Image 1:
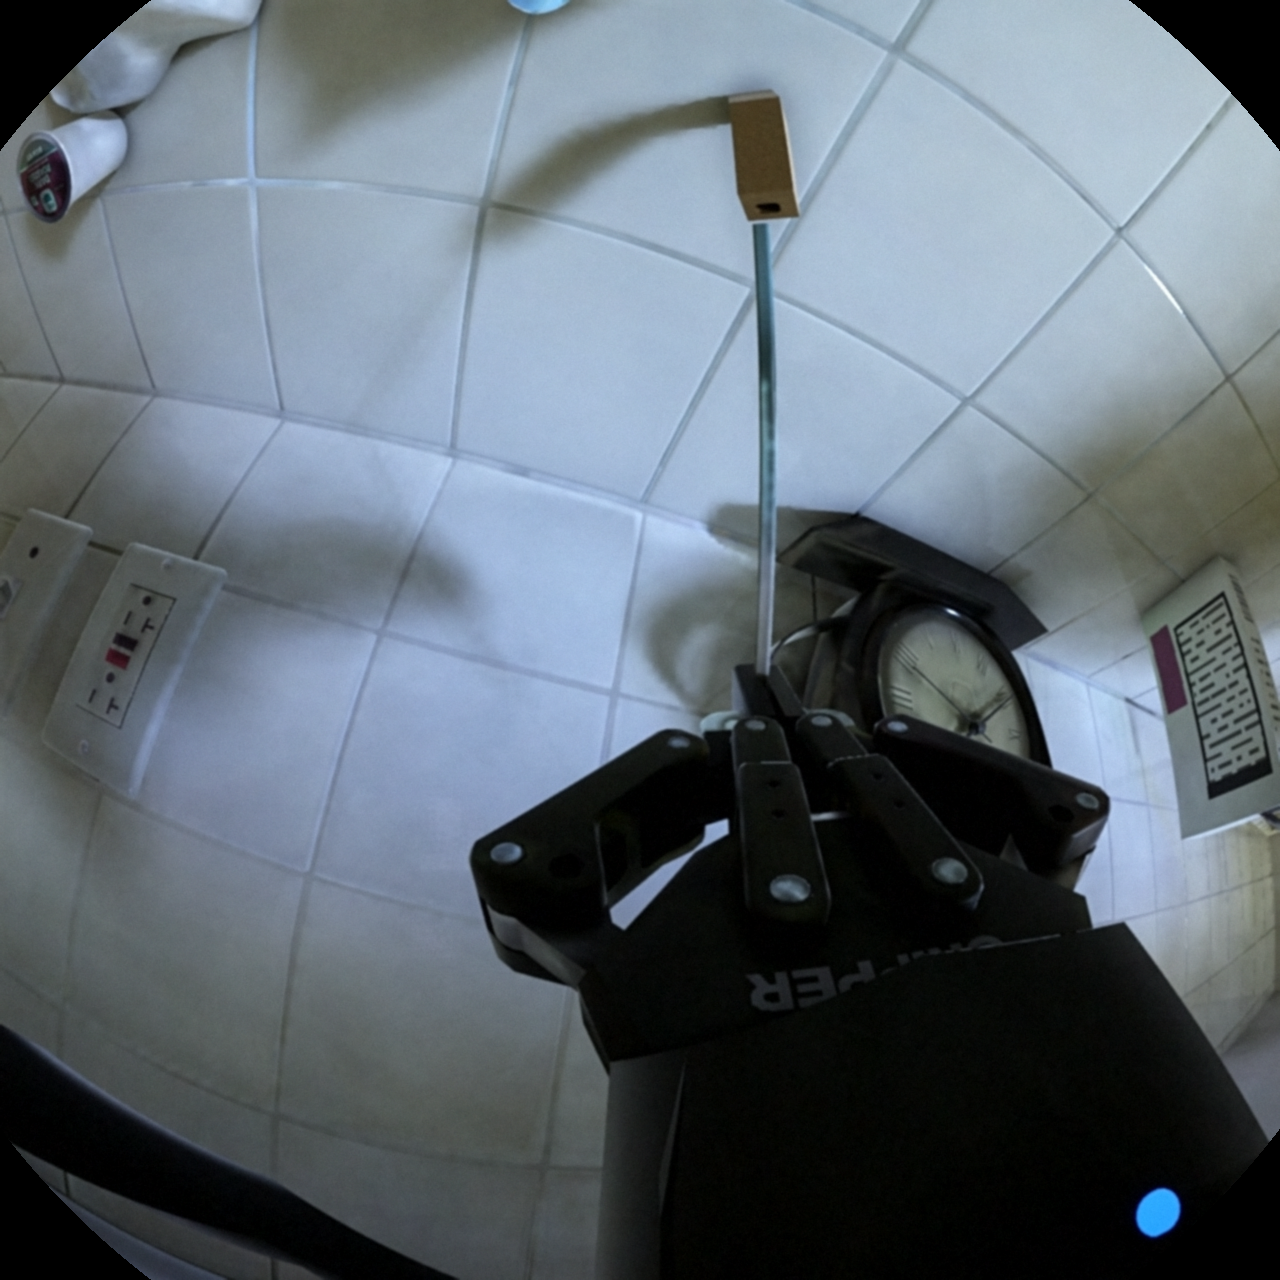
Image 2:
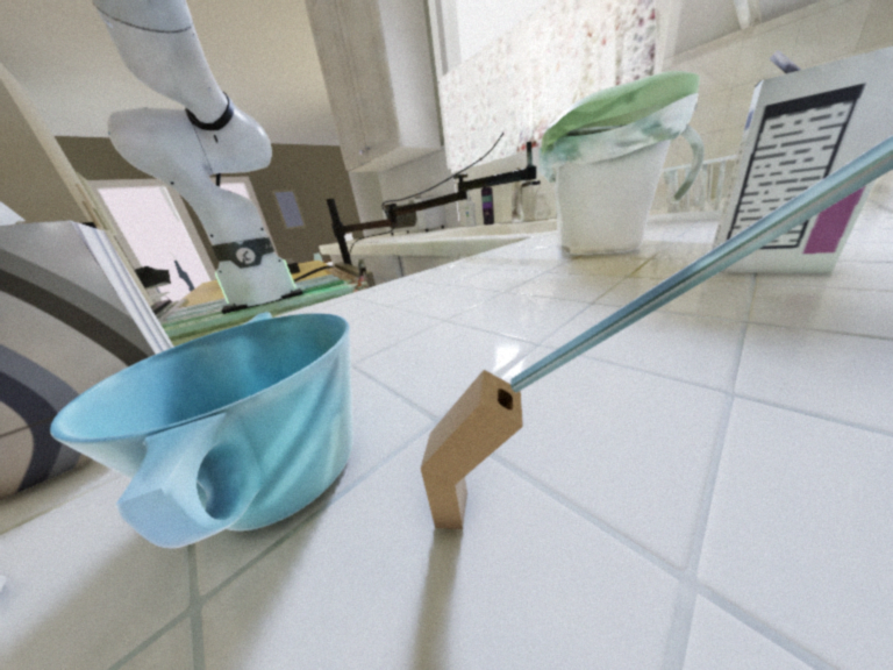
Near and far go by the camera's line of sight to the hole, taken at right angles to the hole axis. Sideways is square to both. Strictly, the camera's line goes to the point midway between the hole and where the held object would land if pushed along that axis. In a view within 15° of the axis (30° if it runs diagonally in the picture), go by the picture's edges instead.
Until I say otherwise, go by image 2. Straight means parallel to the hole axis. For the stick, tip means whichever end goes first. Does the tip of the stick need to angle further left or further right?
Further right
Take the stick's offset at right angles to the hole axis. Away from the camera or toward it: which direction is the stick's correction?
Away from the camera.
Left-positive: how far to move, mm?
-0.9 mm
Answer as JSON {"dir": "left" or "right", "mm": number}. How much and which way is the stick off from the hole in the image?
{"dir": "left", "mm": 0.9}
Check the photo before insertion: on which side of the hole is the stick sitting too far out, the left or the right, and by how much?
The left, 0.9 mm
